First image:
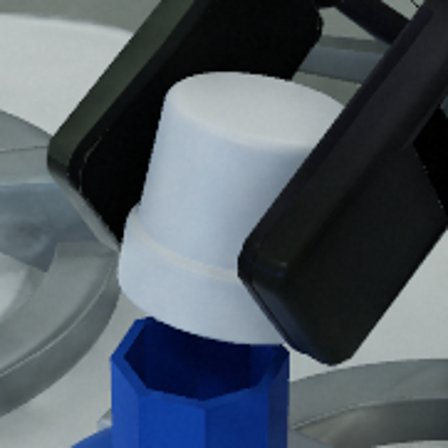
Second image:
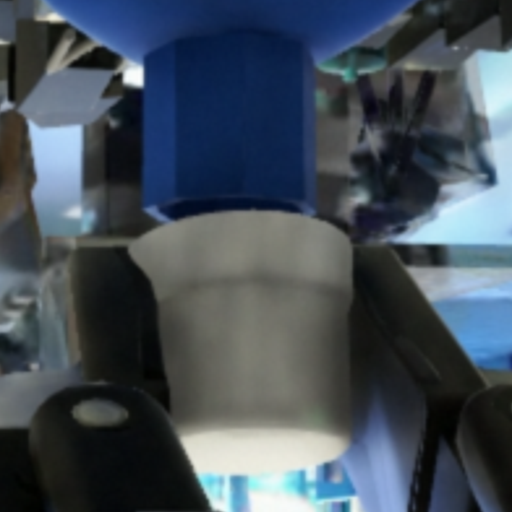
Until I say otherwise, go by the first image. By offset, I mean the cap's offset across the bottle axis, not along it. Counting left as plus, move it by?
3 mm
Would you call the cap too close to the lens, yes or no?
No
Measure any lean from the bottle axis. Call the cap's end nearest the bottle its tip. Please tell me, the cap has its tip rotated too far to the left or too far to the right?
Too far to the left.
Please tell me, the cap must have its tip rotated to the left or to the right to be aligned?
To the right.
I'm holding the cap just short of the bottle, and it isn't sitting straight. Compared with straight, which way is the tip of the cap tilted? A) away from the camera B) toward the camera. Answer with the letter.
B
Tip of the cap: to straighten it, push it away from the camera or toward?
Away
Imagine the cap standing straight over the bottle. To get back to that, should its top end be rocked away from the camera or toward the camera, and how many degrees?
Toward the camera, 9 degrees.
